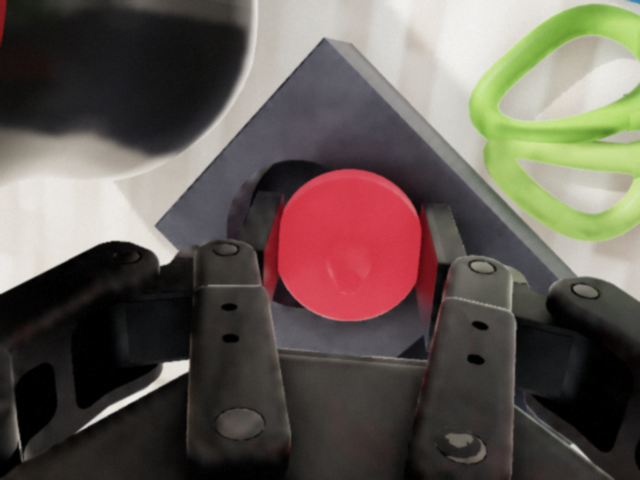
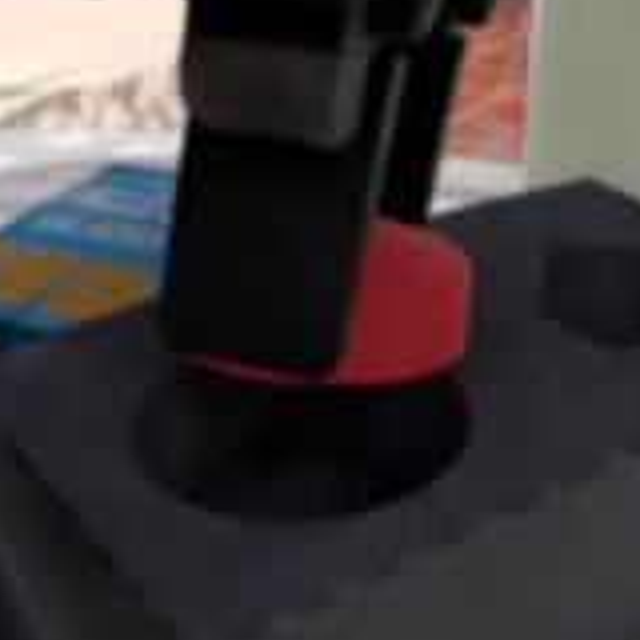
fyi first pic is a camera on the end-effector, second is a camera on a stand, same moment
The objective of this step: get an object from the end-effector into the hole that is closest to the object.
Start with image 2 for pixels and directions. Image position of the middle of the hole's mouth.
(300,416)

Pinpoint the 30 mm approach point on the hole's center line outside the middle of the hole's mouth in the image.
(294,194)

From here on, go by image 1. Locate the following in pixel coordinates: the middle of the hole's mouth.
(298,236)

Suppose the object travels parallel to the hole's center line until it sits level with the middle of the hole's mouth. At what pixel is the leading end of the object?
(351,236)

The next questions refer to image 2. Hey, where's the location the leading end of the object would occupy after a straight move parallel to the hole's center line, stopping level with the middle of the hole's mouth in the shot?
(319,357)

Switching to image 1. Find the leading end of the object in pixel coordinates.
(349,240)

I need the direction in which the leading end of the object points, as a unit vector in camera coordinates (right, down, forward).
[0.05, -0.28, 0.96]

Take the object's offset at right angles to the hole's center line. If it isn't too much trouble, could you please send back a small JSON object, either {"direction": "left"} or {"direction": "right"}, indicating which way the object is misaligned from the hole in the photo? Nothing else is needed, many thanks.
{"direction": "right"}

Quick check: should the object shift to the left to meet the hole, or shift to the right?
It should shift to the left.

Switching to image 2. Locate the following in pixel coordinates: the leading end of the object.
(318,332)

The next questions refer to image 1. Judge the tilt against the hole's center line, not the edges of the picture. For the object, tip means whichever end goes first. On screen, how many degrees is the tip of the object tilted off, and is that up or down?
2°, up

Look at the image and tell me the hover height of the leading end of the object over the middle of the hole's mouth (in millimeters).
3.9 mm

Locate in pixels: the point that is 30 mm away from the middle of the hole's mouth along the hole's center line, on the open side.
(267,265)

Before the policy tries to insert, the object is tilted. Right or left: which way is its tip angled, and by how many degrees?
Left, 10 degrees

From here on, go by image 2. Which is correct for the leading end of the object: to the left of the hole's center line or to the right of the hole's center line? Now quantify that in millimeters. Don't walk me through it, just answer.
right, 2.7 mm
